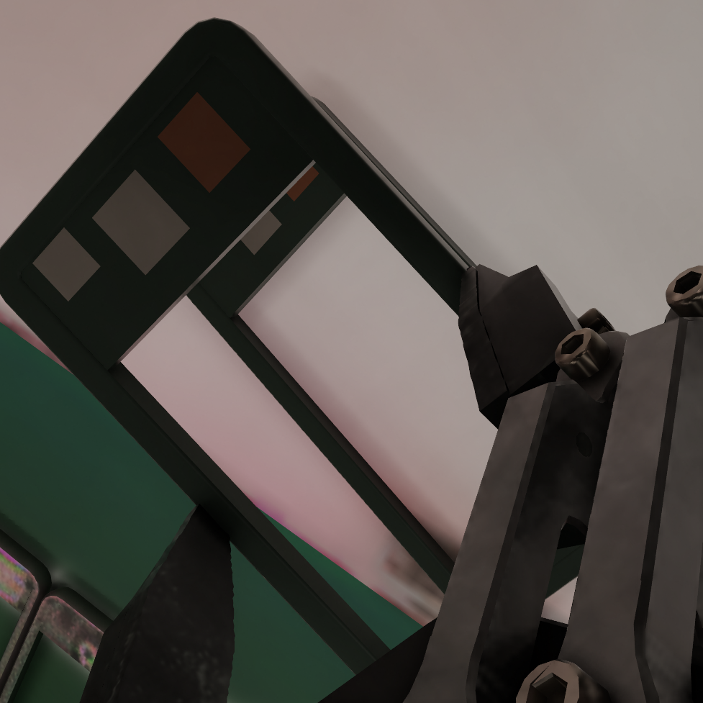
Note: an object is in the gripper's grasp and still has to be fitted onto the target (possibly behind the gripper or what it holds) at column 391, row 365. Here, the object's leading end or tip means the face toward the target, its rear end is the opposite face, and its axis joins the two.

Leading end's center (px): [371, 434]
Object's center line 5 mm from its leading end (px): [368, 442]
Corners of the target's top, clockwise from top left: [297, 79], [690, 499], [484, 645], [149, 256]
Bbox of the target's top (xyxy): [149, 79, 690, 645]
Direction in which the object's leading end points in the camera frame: [0.20, -0.21, 0.96]
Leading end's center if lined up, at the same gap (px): [287, 427]
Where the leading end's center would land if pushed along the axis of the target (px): [454, 367]
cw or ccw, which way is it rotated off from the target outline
cw
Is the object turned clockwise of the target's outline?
Yes.
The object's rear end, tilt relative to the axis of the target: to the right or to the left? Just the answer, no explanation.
Right
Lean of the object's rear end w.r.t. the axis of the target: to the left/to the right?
Right
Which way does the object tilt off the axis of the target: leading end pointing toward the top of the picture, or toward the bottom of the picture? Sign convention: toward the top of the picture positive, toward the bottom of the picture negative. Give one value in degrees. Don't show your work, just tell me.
3
